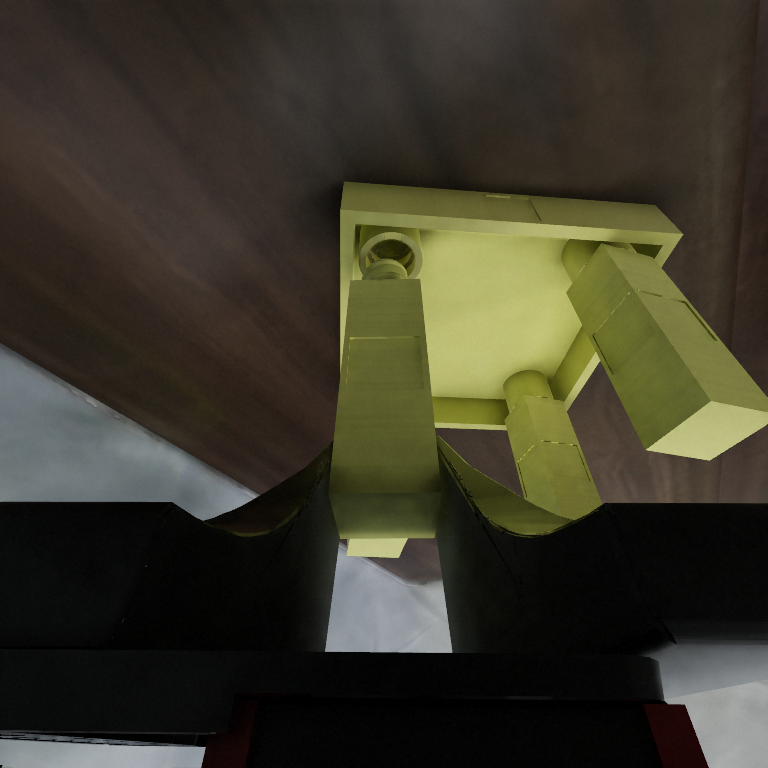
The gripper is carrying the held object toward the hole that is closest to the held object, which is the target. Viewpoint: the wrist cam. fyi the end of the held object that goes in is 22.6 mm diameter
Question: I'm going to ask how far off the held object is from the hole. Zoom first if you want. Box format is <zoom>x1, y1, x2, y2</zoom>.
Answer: <zoom>250, 170, 480, 400</zoom>
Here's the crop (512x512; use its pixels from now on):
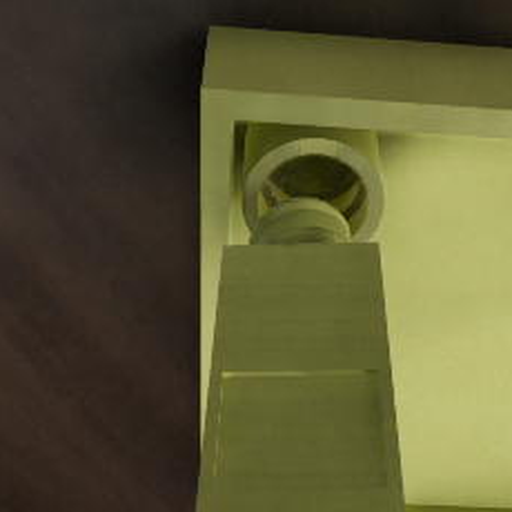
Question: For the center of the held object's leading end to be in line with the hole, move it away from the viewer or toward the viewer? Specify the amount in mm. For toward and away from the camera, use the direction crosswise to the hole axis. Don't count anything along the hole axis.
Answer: toward, 3 mm
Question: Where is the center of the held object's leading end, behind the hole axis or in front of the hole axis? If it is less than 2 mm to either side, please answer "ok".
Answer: behind
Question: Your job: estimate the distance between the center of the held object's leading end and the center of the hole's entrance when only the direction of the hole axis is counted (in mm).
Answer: 8 mm
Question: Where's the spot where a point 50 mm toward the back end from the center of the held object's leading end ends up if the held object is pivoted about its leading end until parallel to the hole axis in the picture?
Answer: (307,391)
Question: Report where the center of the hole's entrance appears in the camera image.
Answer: (313,205)
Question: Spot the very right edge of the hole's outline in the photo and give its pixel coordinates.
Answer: (368,203)
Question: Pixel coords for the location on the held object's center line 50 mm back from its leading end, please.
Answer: (303,388)
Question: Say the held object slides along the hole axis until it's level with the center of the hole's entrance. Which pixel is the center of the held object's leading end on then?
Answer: (302,216)
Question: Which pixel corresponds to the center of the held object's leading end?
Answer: (303,236)
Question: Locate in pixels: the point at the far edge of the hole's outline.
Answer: (314,252)
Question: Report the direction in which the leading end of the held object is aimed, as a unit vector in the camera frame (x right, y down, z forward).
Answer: [0.00, -0.74, 0.68]
